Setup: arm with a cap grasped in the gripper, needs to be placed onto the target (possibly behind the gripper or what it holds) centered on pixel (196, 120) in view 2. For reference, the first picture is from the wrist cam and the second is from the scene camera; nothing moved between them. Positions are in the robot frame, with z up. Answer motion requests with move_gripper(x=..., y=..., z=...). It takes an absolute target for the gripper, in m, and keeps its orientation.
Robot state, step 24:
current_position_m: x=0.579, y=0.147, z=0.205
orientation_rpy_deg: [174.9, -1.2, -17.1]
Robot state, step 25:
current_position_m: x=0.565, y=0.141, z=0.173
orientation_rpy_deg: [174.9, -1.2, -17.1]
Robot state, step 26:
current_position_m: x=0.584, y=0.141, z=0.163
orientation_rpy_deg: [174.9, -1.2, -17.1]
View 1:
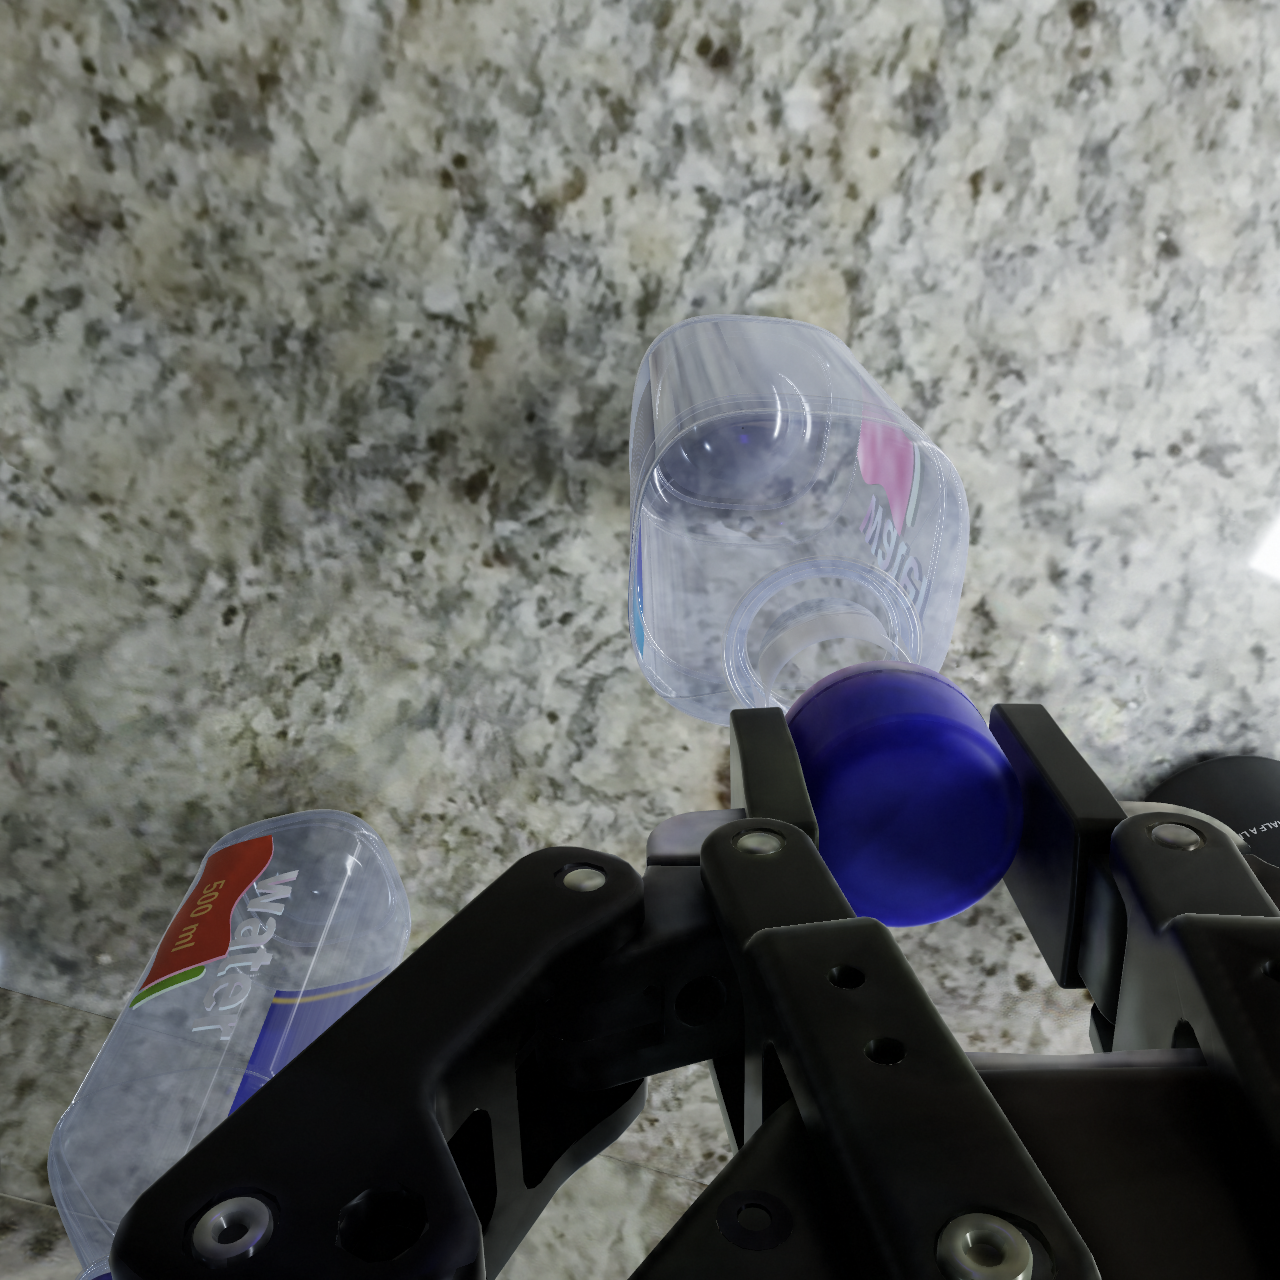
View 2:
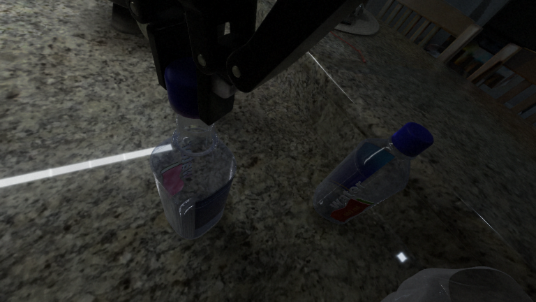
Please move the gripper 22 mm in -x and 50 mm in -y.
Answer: move_gripper(x=0.562, y=0.091, z=0.163)
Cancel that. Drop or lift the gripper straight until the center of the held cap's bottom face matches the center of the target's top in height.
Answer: move_gripper(x=0.584, y=0.141, z=0.150)
